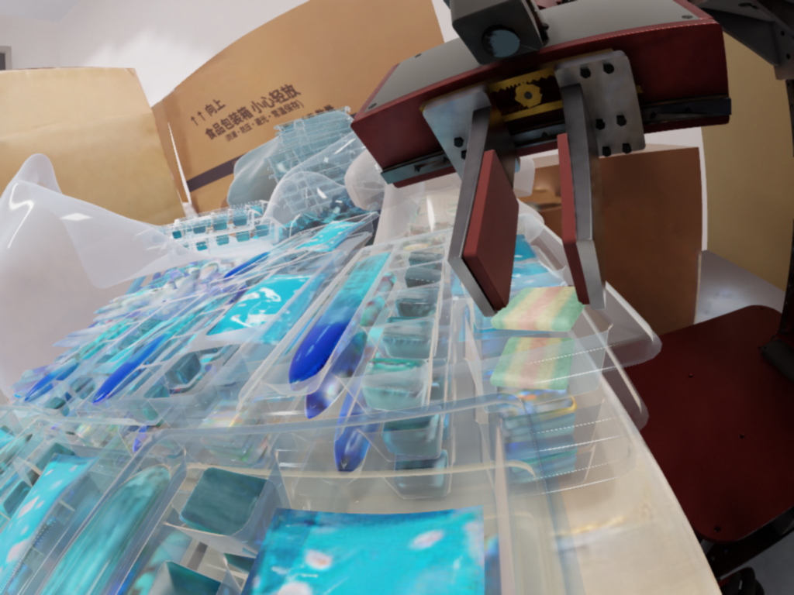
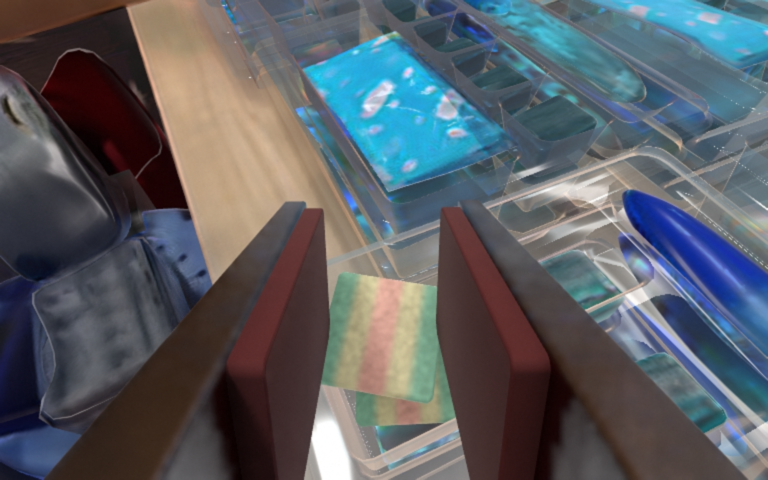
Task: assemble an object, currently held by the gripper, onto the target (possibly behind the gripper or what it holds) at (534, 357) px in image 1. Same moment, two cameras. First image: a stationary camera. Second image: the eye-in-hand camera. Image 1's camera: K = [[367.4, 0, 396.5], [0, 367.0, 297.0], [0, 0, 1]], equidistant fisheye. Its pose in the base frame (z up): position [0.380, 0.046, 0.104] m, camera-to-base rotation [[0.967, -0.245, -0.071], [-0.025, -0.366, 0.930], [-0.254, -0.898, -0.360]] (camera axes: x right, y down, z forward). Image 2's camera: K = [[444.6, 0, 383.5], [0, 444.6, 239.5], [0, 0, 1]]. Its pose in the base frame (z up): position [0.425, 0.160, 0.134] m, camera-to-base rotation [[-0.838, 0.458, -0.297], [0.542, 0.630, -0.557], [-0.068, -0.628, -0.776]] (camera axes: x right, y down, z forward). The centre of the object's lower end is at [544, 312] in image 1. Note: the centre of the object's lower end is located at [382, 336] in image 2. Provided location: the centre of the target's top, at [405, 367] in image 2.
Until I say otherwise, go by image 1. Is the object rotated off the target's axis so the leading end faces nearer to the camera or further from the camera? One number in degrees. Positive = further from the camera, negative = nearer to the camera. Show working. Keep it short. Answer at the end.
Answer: If it were straight, the object would be seen about 62° from end-on
It's seen about 67° from end-on
Its rear end leans 67 - 62 = 5° further from the camera, so its leading end points nearer to the camera
Answer: -5

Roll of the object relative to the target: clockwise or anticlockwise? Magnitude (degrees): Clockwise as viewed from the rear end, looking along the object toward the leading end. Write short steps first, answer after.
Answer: Across its leading end, its midline runs from [509, 311] to [582, 312]
Matched to the target, that would run from [507, 314] to [584, 308]
So it's rolled about 12° clockwise
Answer: 12° clockwise

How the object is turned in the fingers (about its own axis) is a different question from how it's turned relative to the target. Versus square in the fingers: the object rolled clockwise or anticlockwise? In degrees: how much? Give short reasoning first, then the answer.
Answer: Across its leading end, its midline runs from [509, 311] to [582, 312]
Square in the fingers, that would run from [507, 314] to [584, 309]
So it's rolled about 11° clockwise
Answer: 11° clockwise

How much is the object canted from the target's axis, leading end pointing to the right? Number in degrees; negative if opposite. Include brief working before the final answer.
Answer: Leading end at [544, 312]
10 mm back along its center line: [538, 275]
If it were straight, that would be at [540, 275]
The difference has a component of 2.4 px to the left
At about 3.98 px/mm, that's 2.4 / 3.98 = 0.6 mm
Its rear end leans asin(0.6 / 10) = 3° that way, so its leading end points to the right
Answer: 3

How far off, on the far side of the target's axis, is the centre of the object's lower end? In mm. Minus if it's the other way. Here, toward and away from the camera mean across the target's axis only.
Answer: -1.0
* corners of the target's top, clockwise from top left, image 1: [508, 335], [575, 336], [566, 383], [488, 378]
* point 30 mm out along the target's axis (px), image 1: [522, 254]
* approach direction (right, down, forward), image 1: [0.25, 0.90, 0.36]
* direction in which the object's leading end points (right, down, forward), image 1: [0.28, 0.92, 0.26]
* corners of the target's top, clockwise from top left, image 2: [356, 323], [449, 318], [463, 418], [354, 424]
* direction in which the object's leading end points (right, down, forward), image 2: [-0.01, 0.58, 0.82]
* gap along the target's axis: 14.2 mm
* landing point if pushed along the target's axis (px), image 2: [386, 367]
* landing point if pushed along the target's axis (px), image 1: [548, 357]

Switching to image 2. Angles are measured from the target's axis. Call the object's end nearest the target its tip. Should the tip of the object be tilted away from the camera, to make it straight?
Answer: No

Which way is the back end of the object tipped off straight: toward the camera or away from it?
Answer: The back end is tipped toward the camera.

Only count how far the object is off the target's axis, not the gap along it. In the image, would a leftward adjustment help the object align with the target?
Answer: No

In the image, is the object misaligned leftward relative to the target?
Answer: Yes
